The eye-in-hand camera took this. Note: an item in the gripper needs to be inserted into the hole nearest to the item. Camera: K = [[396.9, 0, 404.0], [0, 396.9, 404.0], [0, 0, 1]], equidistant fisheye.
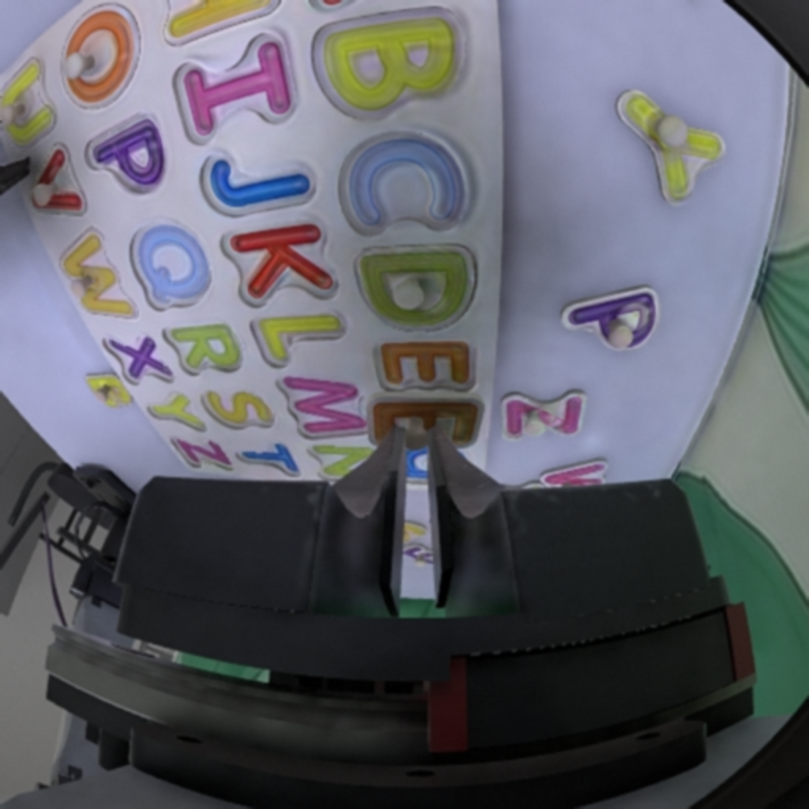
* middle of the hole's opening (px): (425, 368)
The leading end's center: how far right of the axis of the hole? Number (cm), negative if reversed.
0.19
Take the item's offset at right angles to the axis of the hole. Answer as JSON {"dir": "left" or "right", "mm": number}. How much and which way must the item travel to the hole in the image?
{"dir": "left", "mm": 1.9}
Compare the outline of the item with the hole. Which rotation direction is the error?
Clockwise
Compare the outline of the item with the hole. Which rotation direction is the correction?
Counterclockwise
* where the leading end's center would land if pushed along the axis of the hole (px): (429, 367)
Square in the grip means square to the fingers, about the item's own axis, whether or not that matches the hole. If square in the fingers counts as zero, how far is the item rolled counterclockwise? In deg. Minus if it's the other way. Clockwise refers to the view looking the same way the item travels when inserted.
-2
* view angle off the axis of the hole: 42°
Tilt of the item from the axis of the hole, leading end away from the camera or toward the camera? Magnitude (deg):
1° away
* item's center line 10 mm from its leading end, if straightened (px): (422, 439)
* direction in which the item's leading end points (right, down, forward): [0.01, -0.73, 0.69]
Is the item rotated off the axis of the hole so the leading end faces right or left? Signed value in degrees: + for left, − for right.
6
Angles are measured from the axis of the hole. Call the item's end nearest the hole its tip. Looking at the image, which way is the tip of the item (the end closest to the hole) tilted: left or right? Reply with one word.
left
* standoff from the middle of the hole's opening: 3.11 cm
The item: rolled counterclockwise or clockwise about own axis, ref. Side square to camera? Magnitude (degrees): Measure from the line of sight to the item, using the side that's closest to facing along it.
4° clockwise
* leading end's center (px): (424, 419)
